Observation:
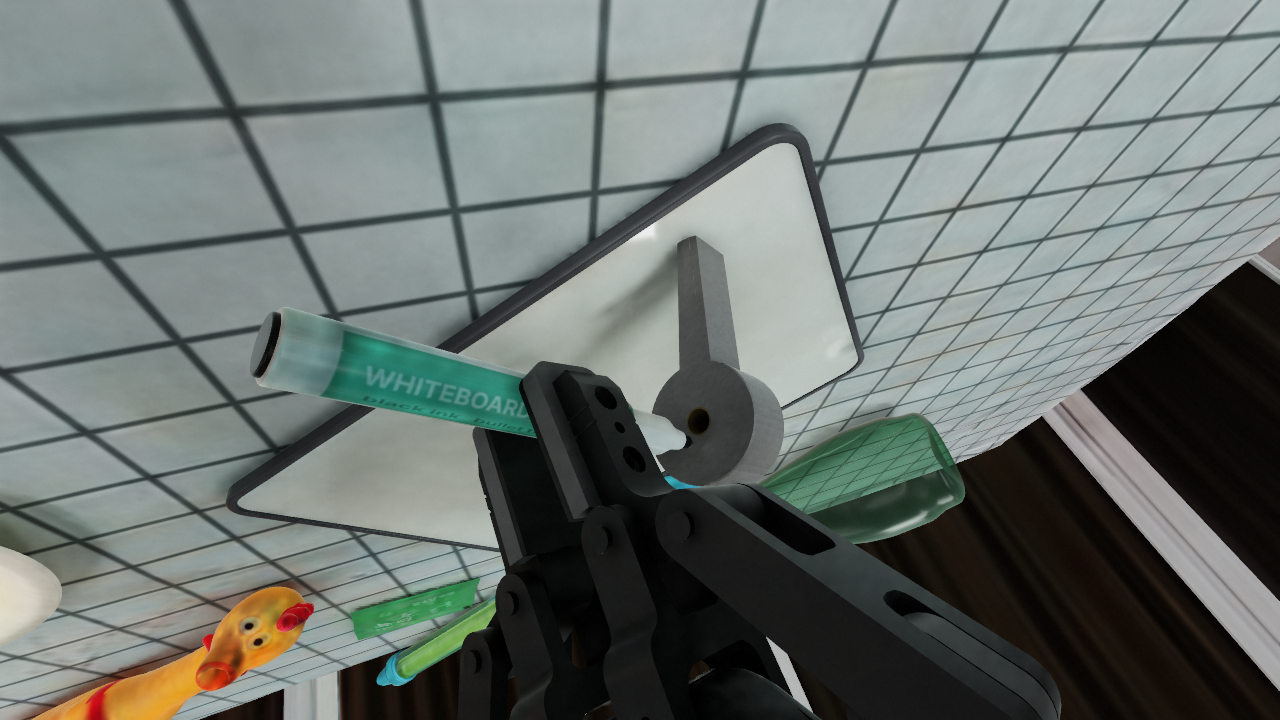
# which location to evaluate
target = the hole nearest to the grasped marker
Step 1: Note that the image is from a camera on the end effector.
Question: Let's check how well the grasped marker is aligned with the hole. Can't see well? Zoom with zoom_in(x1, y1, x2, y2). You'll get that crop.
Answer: zoom_in(610, 370, 750, 510)
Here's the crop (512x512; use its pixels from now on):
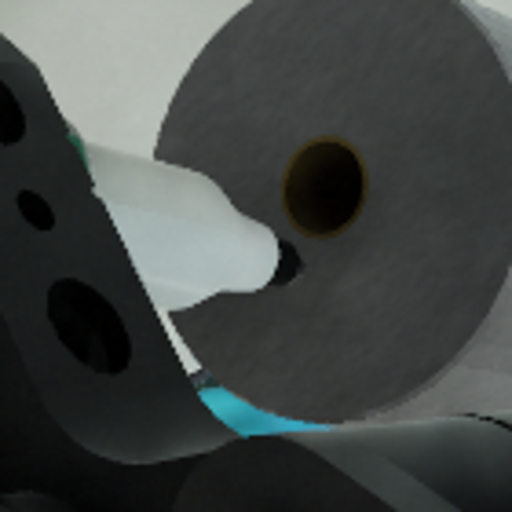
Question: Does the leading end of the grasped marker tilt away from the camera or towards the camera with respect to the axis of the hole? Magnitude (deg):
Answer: 4° towards
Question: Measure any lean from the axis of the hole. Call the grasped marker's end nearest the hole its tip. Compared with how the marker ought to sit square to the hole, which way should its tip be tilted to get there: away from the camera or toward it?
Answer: Away from the camera
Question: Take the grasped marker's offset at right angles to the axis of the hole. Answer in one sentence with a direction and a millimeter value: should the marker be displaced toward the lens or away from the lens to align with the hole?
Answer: It should be displaced 2.0 mm away from the lens.
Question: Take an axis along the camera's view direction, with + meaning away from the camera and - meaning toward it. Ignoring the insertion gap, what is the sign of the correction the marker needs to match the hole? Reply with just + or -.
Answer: +
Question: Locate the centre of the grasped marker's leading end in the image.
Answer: (300, 268)
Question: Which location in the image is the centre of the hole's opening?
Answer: (323, 187)
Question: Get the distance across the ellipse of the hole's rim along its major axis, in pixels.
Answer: 93
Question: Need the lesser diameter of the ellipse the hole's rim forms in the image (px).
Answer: 76
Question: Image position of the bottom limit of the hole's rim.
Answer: (312, 232)
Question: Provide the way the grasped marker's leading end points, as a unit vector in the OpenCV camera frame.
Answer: [0.69, 0.25, 0.68]
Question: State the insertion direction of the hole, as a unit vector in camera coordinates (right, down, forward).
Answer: [0.64, 0.24, 0.73]
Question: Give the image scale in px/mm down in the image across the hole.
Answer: 10.8
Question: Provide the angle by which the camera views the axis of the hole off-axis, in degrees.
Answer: 35
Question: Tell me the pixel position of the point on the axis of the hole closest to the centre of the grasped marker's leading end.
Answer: (303, 181)
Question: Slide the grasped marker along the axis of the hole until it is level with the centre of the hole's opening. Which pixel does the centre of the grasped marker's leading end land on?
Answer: (321, 272)
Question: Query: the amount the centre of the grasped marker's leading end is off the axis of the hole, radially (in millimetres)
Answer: 8.0
